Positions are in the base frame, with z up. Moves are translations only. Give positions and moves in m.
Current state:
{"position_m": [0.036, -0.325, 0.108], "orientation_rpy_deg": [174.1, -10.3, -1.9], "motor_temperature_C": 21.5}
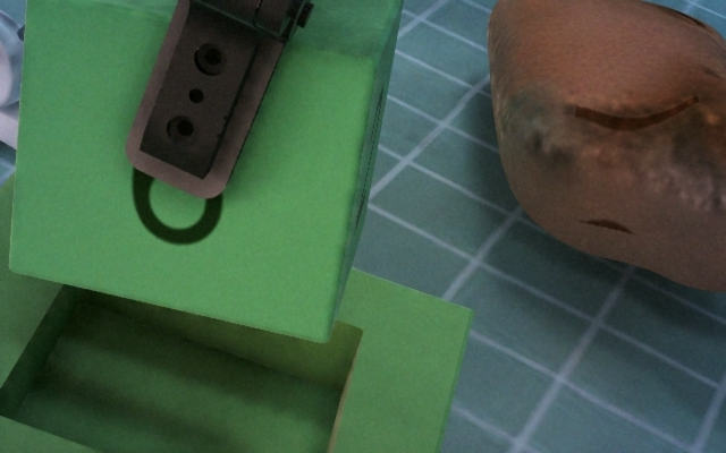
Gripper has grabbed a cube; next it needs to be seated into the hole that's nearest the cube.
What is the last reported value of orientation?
[174.1, -10.3, -1.9]
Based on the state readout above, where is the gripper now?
[0.036, -0.325, 0.108]
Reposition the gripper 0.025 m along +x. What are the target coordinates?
[0.061, -0.325, 0.108]
